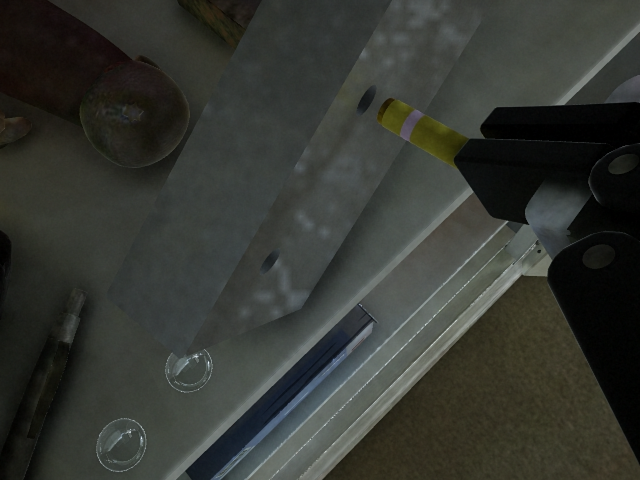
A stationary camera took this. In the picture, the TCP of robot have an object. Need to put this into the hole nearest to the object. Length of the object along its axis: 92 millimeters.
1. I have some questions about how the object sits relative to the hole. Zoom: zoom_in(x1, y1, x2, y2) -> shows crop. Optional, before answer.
zoom_in(330, 20, 500, 190)
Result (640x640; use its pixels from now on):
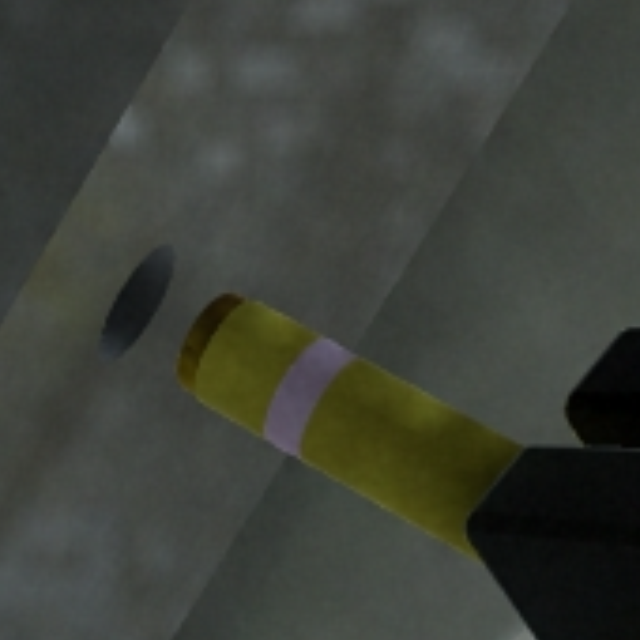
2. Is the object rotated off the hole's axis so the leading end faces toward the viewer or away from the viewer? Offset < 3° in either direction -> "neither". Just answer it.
Away
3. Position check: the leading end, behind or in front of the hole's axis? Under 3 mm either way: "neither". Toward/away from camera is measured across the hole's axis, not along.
neither
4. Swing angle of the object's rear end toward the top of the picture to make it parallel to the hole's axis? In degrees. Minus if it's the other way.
-1.4
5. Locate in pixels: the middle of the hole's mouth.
(137, 304)
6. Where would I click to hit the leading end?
(204, 338)
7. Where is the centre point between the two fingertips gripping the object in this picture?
(616, 545)
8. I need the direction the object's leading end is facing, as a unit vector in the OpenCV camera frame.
[-0.76, -0.54, 0.36]
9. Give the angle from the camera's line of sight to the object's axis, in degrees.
67.4
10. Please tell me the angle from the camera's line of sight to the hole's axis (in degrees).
71.1
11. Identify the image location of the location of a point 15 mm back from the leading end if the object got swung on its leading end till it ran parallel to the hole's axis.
(379, 443)
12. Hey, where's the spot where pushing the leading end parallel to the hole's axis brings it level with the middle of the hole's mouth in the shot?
(139, 299)
